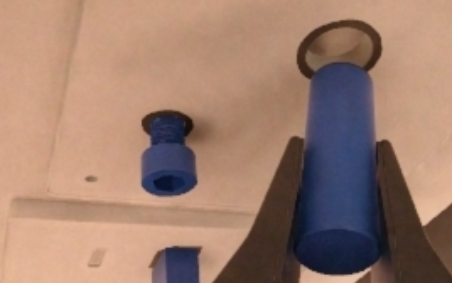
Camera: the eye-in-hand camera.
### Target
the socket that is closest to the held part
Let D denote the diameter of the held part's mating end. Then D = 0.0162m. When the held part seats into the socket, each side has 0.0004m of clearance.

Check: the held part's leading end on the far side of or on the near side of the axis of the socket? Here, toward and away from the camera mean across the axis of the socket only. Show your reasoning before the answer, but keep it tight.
Leading end at (341, 87), socket at (339, 54)
Gap along the axis ≈ 5.9 mm
Pushed straight in, it lands at (336, 70)
Its miss has a component of 14.7 px to the far side
Scale that way ≈ 2.73 px/mm
Offset = 14.7 / 2.73 = 5.4 mm
So: far side

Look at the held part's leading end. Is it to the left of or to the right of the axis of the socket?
left

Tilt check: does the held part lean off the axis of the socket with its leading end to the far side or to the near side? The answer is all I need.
far side
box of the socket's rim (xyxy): [305, 27, 373, 78]
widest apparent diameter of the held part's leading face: 64 px
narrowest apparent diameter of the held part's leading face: 51 px
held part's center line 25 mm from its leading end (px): (340, 157)
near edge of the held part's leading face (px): (335, 60)
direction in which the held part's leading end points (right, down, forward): [-0.01, -0.72, 0.70]
